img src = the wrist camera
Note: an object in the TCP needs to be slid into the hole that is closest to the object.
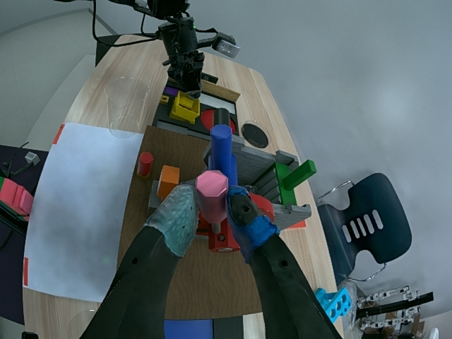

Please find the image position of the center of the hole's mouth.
[221, 237]
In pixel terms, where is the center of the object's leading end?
[216, 231]
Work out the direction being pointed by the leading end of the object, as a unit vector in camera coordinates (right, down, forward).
[-0.01, 0.59, 0.81]
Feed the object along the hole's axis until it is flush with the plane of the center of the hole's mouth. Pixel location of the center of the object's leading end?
[221, 235]
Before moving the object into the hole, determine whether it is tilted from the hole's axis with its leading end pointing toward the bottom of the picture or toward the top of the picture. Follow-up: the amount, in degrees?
Down, 2 degrees
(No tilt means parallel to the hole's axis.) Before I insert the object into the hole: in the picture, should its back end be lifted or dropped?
Dropped
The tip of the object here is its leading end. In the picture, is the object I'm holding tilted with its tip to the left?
Yes
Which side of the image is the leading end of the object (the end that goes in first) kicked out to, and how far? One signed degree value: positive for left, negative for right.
12°
